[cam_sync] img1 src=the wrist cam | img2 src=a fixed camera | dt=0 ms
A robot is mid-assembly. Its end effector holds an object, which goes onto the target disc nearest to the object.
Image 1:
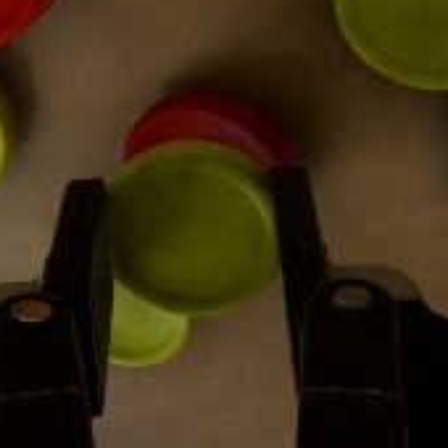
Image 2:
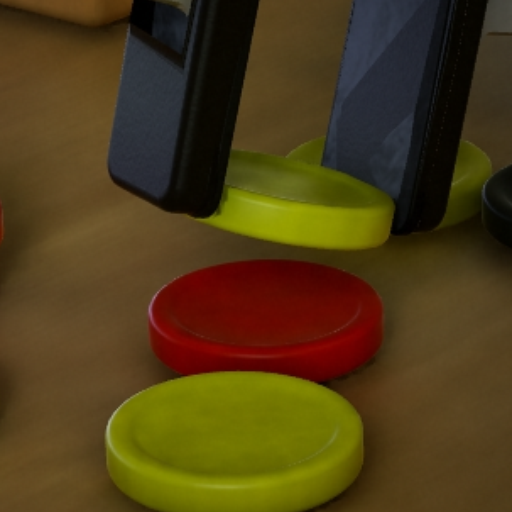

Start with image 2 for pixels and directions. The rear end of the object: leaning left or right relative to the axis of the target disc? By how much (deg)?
right, 13°

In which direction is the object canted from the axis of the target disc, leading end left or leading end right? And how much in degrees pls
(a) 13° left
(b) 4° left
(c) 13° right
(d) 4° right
a

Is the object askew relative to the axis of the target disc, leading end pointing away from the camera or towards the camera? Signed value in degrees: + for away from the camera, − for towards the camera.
-10

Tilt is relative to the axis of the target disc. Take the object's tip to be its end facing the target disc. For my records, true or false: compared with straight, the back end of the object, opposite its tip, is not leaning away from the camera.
False

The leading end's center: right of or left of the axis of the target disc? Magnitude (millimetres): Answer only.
right, 1.0 mm
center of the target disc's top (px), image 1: (204, 180)
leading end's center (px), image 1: (192, 220)
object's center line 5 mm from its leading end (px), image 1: (192, 236)
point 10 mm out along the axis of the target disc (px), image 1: (190, 211)
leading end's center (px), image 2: (270, 217)
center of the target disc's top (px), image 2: (265, 302)
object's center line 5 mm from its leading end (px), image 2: (277, 181)
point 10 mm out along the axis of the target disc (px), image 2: (263, 233)
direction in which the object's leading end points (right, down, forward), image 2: [-0.18, 0.96, 0.22]
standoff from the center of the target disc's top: 12.2 mm
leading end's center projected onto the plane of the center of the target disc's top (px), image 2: (272, 301)
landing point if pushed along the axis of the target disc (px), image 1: (209, 182)
